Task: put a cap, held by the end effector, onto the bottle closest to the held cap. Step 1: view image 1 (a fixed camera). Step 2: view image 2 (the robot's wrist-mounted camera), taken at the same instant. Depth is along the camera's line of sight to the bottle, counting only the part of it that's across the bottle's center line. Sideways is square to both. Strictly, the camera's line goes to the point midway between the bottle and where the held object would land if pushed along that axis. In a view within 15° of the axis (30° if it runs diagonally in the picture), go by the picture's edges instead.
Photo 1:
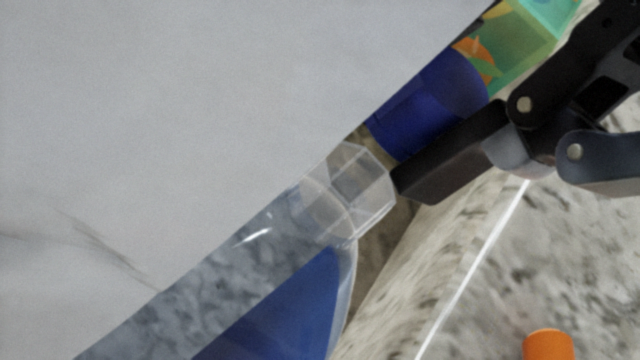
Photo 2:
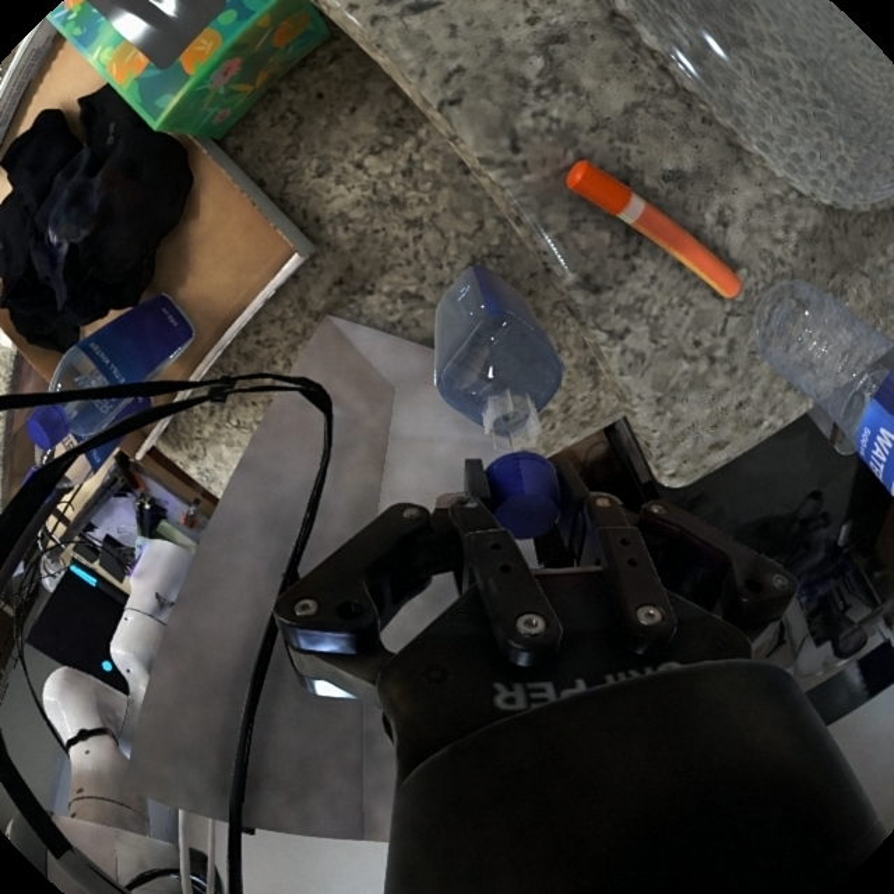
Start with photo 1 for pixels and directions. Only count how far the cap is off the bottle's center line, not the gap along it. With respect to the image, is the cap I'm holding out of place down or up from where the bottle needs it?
up
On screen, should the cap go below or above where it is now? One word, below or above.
below
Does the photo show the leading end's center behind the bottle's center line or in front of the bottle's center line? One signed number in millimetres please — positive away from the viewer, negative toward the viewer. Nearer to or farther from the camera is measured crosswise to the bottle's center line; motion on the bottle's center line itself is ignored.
-4.0
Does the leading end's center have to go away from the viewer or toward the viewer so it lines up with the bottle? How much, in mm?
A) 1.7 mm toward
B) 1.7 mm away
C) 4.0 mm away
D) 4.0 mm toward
C
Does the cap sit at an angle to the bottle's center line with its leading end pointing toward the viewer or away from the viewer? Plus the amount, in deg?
2 deg toward
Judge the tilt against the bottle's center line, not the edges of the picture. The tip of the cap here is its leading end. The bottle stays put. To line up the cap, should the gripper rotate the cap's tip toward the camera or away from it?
Rotate the tip 2° away from the camera.
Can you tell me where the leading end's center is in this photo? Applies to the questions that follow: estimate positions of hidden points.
[401, 124]
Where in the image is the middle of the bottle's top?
[359, 178]
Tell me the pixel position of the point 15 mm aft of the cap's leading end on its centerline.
[437, 93]
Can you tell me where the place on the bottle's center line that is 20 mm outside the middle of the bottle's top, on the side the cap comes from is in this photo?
[402, 140]
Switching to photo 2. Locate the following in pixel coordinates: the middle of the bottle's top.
[514, 432]
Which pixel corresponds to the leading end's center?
[518, 480]
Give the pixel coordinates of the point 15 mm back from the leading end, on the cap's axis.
[523, 506]
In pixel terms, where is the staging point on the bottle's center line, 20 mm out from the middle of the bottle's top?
[520, 460]
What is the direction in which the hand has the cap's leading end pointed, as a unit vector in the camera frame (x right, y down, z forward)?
[0.01, -0.60, 0.80]
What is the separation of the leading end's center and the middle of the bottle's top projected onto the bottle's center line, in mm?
26.5
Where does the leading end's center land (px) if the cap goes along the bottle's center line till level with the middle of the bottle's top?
[510, 440]
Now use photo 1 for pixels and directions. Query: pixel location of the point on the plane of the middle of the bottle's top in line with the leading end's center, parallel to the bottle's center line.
[344, 175]
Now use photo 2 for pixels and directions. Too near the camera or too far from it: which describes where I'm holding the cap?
Too far from it.
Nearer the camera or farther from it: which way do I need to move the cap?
Nearer the camera.
